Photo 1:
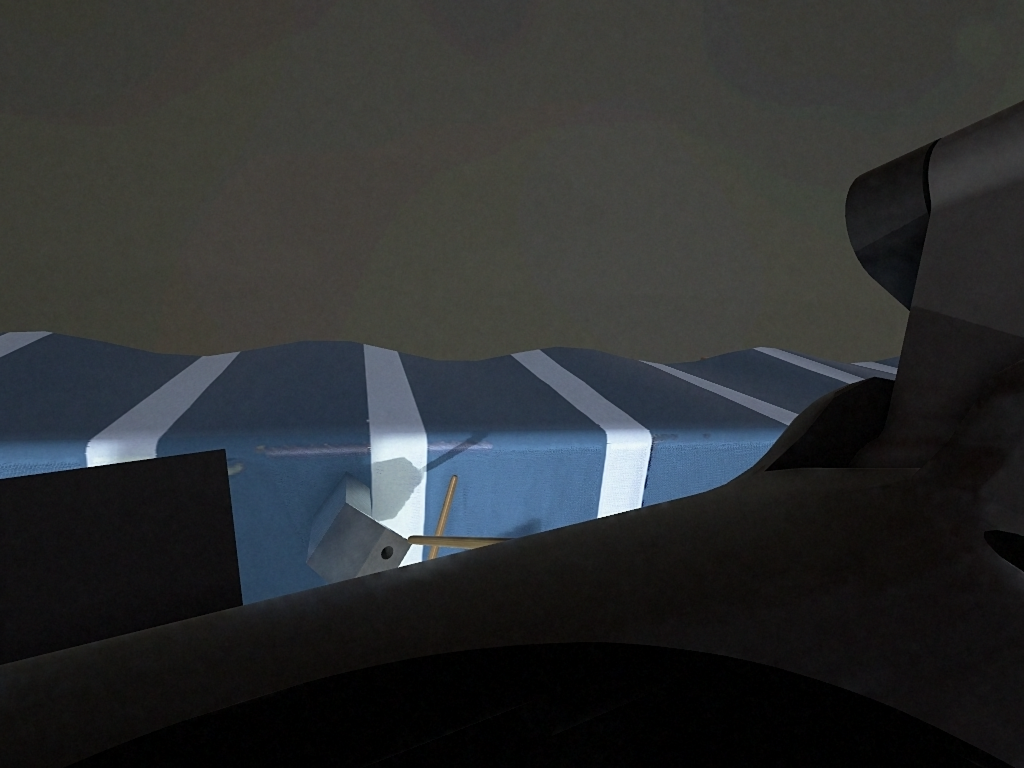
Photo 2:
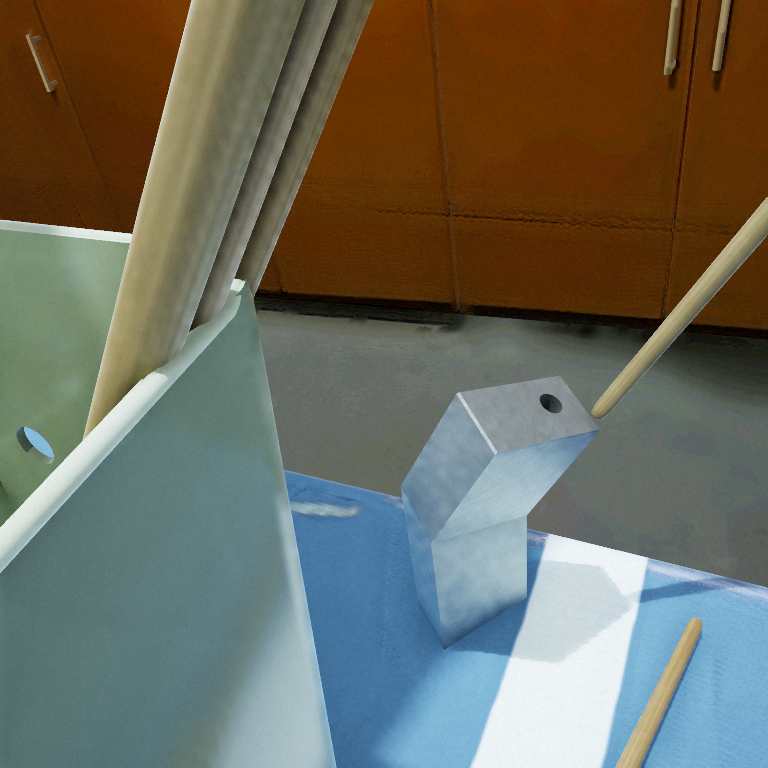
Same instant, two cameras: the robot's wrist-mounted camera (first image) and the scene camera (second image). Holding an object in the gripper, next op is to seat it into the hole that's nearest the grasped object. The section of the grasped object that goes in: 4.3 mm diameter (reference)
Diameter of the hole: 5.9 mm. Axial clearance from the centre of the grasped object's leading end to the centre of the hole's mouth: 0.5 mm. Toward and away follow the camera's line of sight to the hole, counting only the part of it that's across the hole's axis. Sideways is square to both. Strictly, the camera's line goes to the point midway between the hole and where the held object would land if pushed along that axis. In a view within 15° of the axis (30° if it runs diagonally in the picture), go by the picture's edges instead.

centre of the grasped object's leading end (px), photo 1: (409,539)
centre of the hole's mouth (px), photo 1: (387,552)
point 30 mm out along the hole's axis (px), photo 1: (426,579)
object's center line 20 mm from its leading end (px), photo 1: (437,541)
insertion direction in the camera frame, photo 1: [-0.66, -0.14, 0.74]
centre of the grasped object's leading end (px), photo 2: (595,416)
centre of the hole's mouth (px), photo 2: (551,403)
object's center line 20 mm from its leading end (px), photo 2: (651,351)
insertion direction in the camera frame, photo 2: [-0.32, 0.65, 0.69]
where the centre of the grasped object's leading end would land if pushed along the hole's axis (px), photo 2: (594,418)
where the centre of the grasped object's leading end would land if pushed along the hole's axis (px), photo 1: (408,539)
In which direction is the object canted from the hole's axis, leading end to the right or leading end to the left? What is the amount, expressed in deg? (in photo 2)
1° left
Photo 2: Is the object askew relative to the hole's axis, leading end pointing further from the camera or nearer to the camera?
nearer
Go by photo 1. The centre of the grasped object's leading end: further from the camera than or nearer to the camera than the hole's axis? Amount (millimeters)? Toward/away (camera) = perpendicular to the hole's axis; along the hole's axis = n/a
6 mm further
